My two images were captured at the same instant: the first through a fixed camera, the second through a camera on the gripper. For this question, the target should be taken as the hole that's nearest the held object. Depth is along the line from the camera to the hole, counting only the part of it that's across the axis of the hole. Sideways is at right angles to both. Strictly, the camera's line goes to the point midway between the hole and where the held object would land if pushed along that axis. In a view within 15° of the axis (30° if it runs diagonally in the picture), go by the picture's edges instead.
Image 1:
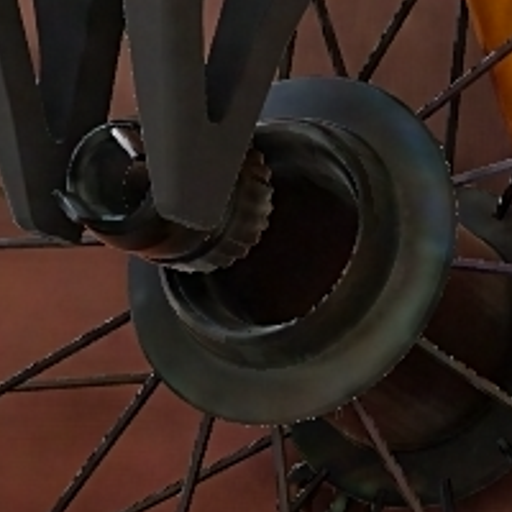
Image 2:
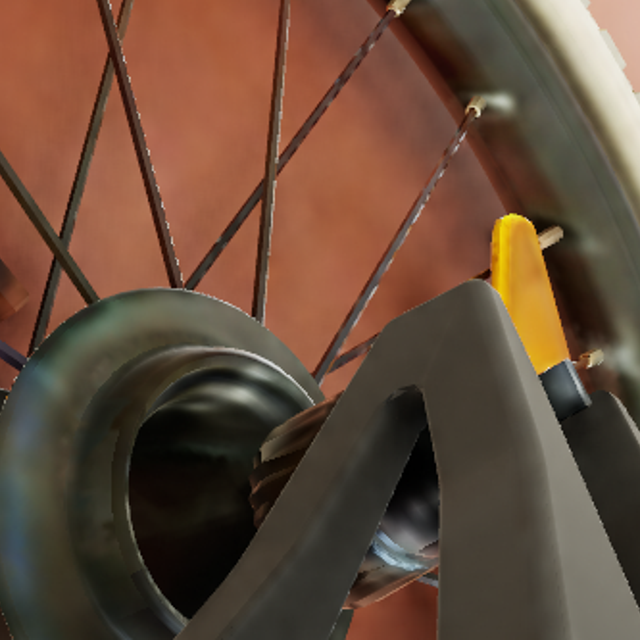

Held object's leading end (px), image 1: (213,199)
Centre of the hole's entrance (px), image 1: (262,228)
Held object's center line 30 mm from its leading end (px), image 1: (118,179)
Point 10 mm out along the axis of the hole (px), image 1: (232,207)
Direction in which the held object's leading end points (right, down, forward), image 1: [0.41, 0.09, 0.91]
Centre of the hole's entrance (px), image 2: (245,496)
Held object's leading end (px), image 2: (311,521)
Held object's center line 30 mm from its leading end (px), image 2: (505,413)
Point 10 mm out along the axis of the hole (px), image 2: (300,480)
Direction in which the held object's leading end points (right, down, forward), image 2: [-0.78, 0.50, 0.38]
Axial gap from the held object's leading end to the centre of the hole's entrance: 8 mm
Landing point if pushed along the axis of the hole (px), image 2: (266,533)
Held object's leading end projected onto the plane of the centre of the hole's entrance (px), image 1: (237,216)

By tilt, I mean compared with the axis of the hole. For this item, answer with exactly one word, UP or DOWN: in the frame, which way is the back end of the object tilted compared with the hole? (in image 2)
UP

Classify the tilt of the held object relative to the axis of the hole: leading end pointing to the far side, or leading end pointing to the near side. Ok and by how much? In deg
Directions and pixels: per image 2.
Near side, 8.8 deg

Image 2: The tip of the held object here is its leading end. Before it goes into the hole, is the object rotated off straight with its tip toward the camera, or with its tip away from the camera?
It's rotated with its tip toward the camera.

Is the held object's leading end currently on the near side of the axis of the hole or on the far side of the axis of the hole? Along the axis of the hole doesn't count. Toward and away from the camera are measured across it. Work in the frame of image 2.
Far side

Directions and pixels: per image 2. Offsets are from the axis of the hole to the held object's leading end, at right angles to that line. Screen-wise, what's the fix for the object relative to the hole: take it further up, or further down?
Take it further up on the screen.

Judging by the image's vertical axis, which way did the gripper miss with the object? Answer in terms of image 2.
Down

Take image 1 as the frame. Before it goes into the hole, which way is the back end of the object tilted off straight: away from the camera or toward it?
The back end is tilted 8.7° toward the camera.

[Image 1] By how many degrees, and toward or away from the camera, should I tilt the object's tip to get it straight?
8.7 degrees, toward the camera.

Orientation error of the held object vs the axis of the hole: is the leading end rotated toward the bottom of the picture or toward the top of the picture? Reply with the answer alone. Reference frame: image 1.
Up
